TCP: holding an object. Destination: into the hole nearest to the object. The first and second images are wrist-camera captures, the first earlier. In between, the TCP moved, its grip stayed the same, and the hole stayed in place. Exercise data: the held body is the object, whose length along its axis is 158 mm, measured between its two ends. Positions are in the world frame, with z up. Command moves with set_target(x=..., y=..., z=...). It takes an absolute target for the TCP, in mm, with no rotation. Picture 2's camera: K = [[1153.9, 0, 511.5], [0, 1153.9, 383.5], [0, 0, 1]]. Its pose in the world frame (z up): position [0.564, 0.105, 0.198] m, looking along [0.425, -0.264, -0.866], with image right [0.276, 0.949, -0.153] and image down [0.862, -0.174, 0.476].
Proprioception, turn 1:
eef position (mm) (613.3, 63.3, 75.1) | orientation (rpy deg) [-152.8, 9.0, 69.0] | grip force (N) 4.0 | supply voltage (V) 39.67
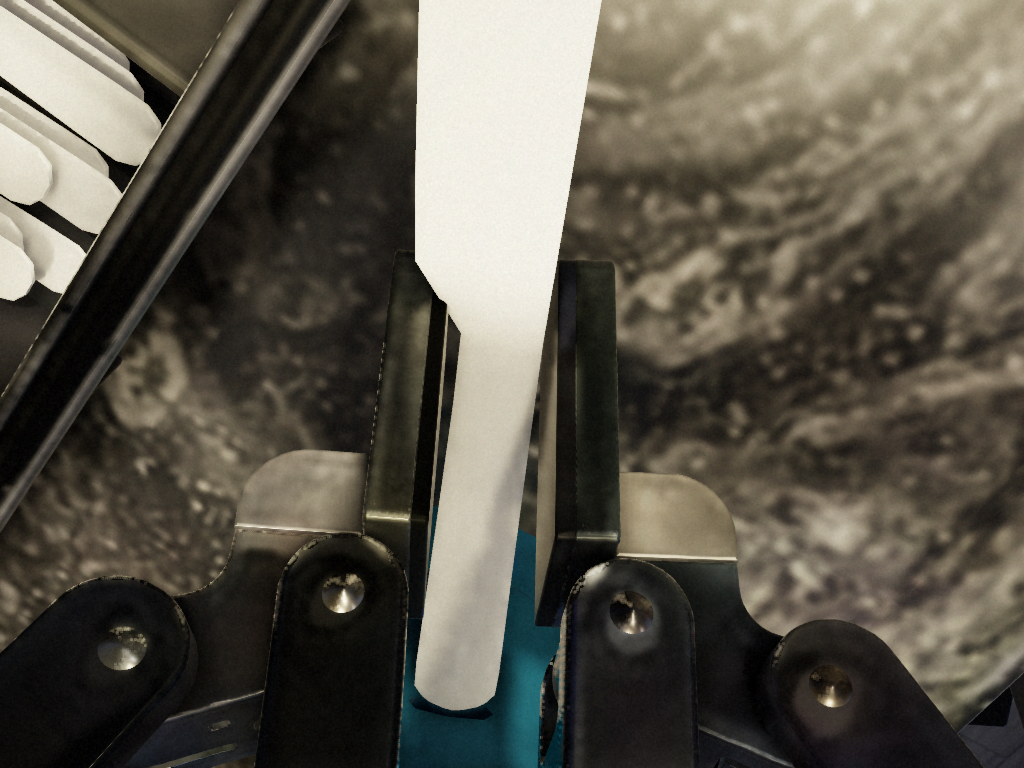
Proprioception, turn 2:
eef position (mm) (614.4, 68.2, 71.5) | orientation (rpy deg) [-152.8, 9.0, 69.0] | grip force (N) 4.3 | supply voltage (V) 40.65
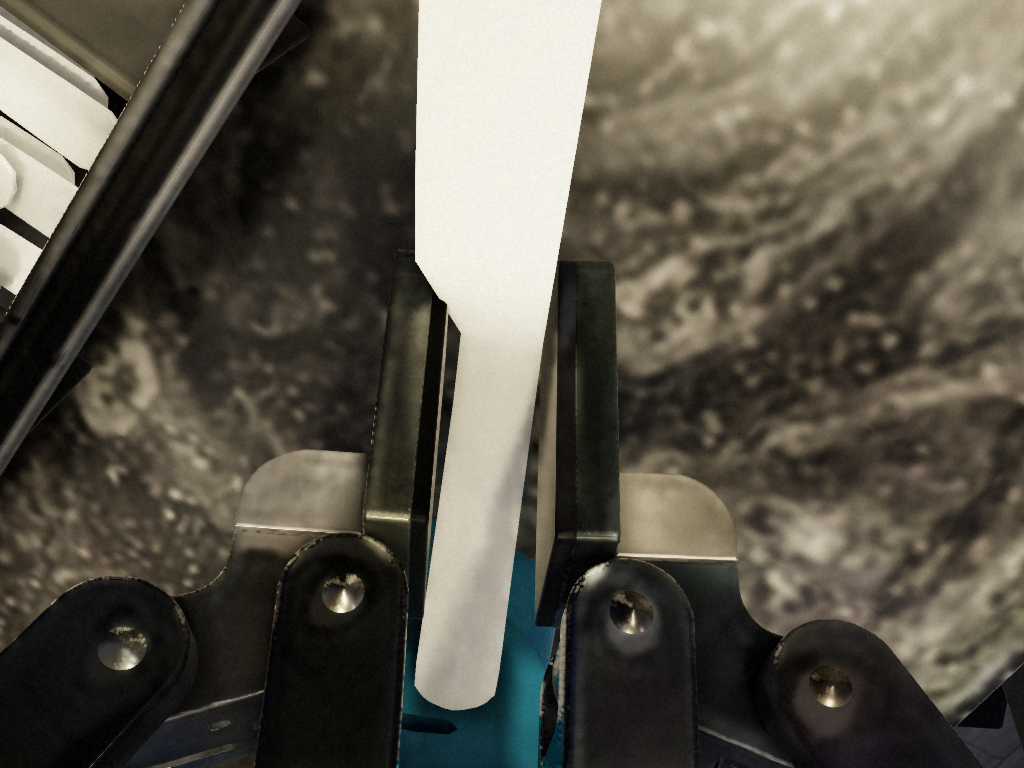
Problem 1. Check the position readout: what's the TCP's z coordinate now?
71.5 mm
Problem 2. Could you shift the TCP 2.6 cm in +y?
set_target(x=614.4, y=94.2, z=71.5)
